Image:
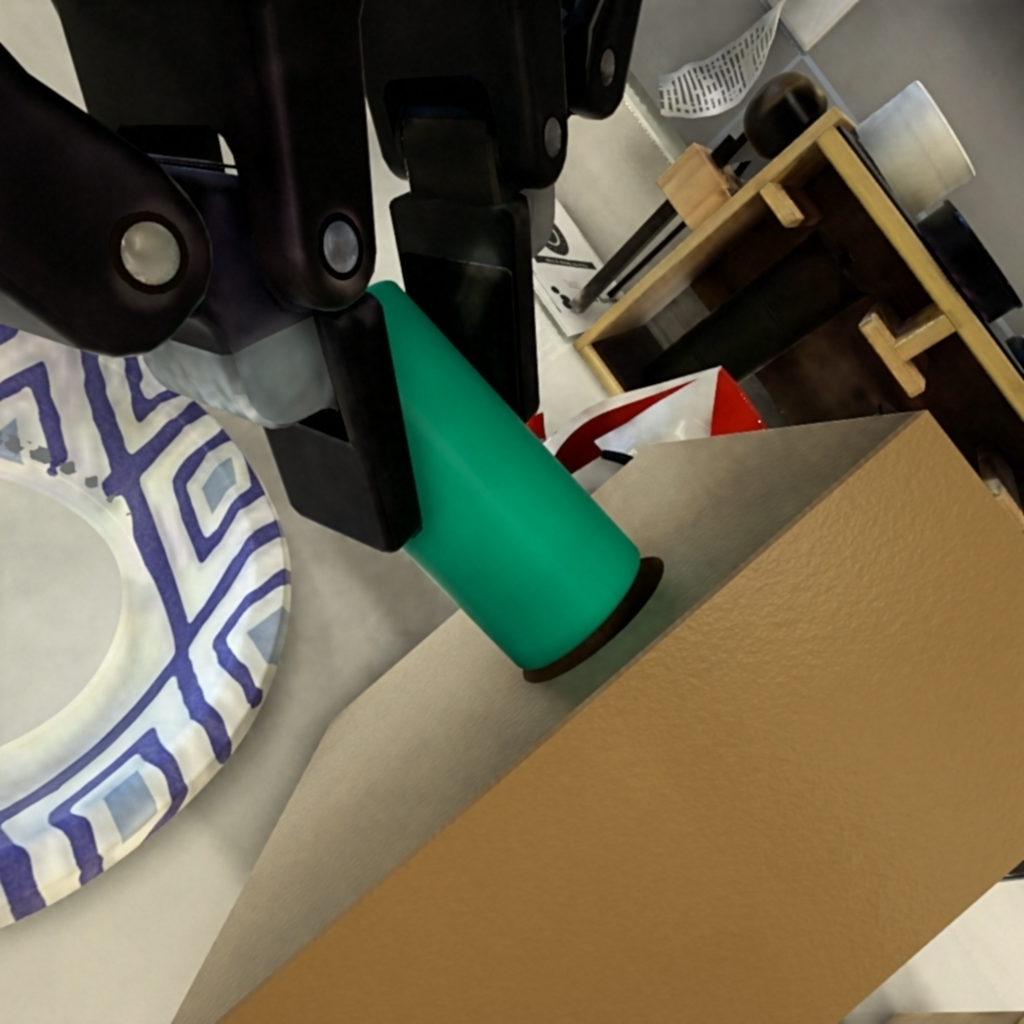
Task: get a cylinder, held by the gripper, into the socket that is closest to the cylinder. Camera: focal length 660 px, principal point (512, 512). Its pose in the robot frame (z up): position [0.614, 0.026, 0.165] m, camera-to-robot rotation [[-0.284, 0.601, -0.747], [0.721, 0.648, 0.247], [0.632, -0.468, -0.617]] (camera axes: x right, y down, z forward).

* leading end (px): (577, 606)
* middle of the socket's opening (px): (591, 616)
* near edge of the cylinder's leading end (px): (598, 630)
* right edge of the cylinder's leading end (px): (638, 547)
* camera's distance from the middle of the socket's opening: 11.7 cm
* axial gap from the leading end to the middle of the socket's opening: 2.4 mm
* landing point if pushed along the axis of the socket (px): (586, 616)
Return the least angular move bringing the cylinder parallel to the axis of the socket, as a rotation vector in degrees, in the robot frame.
[-1, 0, -4]
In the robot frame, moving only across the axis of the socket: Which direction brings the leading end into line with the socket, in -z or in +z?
+z
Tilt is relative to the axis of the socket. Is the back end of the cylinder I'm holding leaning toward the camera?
Yes.
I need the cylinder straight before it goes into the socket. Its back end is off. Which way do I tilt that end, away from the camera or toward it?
Away from the camera.
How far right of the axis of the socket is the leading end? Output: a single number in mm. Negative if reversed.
-0.6
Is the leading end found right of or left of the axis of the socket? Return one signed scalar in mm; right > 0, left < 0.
-0.6
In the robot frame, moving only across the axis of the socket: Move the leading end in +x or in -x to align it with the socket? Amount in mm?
1.2 mm +x
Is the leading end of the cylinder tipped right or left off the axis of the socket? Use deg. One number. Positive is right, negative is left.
3
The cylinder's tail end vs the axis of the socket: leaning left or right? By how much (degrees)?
3° left
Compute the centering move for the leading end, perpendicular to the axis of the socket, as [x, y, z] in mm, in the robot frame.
[1.2, -0.2, 1.8]
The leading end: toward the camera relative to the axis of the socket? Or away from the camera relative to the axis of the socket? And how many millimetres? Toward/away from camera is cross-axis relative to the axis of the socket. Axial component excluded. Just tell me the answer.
2.1 mm away
